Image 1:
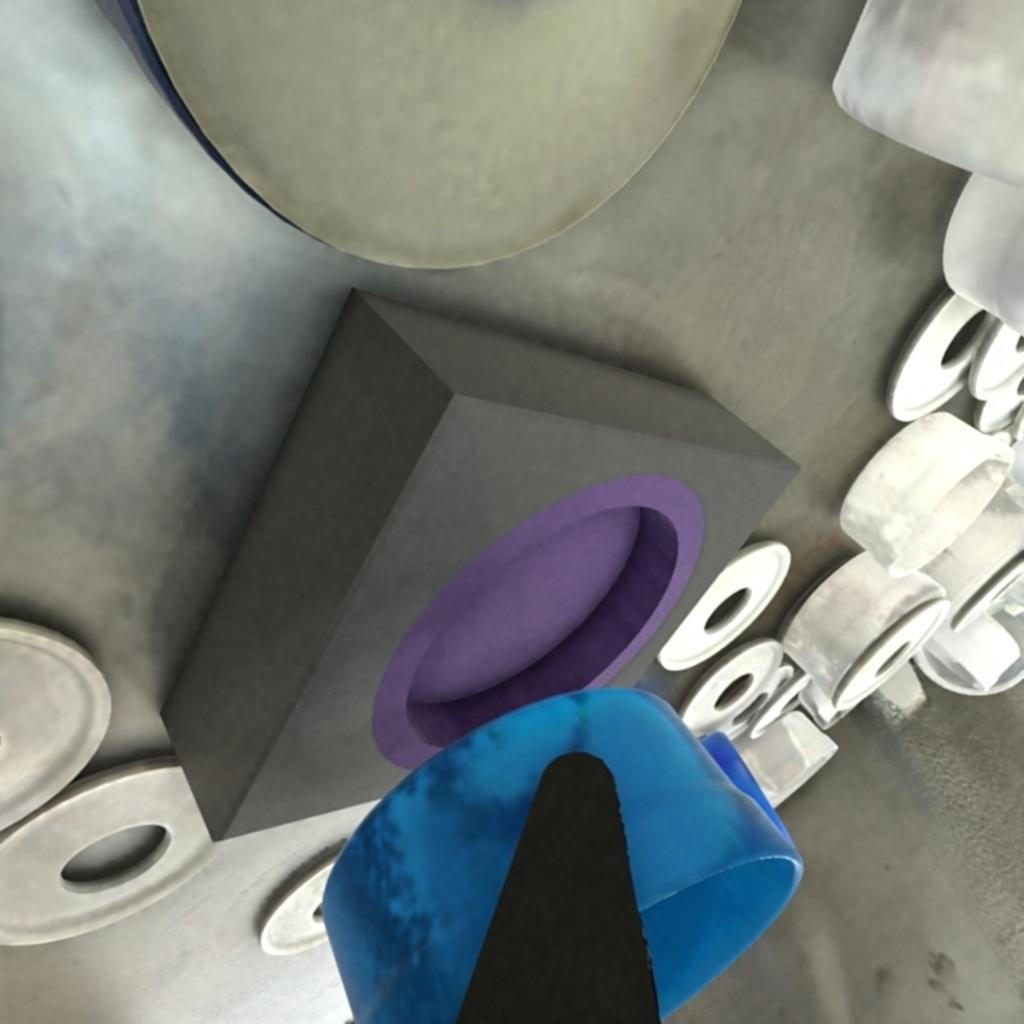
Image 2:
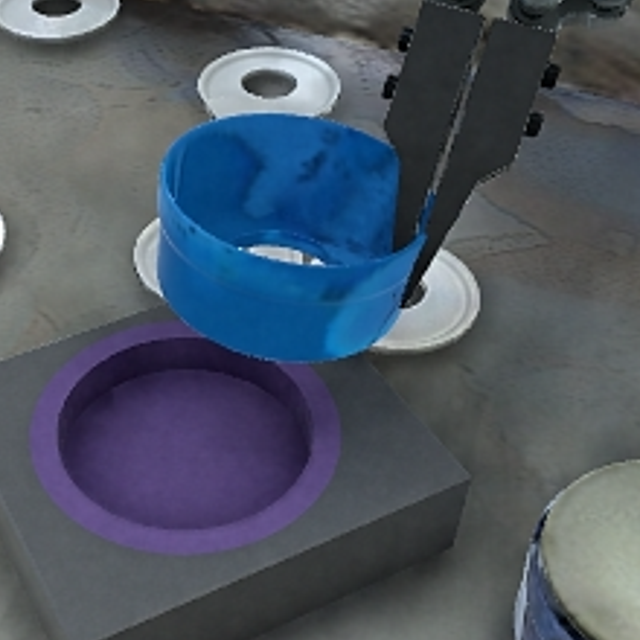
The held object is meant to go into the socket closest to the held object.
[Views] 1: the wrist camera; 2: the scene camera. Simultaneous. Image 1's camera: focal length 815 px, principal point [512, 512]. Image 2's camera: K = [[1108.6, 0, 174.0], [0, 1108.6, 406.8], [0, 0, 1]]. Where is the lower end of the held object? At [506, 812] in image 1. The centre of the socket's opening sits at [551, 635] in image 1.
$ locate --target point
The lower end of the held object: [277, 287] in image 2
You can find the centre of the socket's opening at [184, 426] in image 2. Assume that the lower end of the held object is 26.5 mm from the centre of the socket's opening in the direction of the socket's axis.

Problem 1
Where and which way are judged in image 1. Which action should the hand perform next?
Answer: Tilt the held object's tail end 4° to the right and 6° away from the viewer, pivoting on its leading end. Shift the held object 23.0 mm to the right and 18.0 mm away from the viewer. Then slide it straight in.
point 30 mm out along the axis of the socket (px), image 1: [657, 763]
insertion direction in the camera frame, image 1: [-0.55, -0.62, 0.56]
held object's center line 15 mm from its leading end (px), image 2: [288, 233]
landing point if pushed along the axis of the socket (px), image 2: [272, 367]
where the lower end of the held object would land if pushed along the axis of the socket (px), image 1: [417, 679]

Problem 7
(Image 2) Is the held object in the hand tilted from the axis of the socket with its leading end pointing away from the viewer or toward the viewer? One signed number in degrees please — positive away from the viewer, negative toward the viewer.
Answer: -4

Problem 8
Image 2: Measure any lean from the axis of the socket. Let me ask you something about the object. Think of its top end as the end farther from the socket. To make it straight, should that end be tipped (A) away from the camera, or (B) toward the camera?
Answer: B
